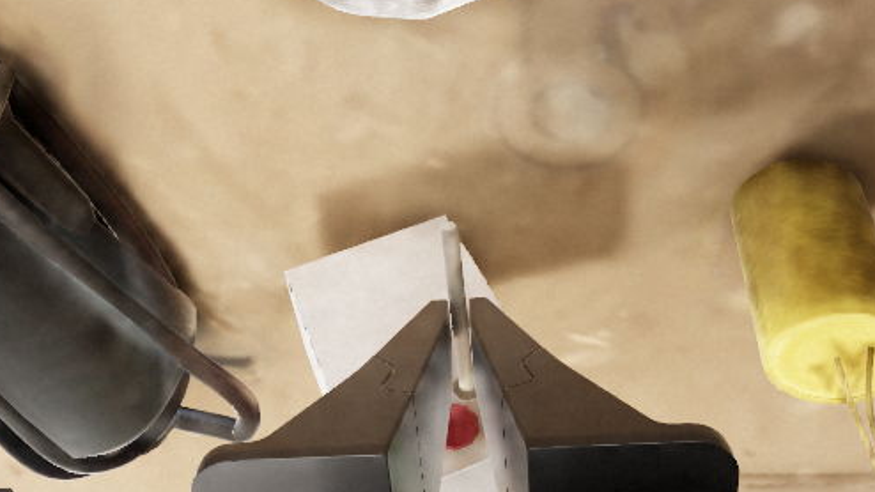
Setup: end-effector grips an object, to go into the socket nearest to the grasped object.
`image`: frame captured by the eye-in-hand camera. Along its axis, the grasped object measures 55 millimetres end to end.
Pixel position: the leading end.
[467, 392]

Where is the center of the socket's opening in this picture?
[453, 426]

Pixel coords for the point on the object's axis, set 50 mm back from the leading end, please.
[451, 244]

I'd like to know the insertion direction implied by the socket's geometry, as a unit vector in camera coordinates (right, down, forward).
[0.11, 0.78, 0.61]

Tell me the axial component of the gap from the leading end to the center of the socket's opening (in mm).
11 mm

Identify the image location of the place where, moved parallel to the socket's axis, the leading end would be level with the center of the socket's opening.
[470, 418]

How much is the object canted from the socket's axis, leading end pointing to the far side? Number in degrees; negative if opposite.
-1

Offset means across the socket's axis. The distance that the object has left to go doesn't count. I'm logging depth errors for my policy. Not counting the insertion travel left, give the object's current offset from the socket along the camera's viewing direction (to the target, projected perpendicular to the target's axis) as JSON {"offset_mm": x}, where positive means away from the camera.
{"offset_mm": 1}

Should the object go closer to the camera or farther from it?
Closer
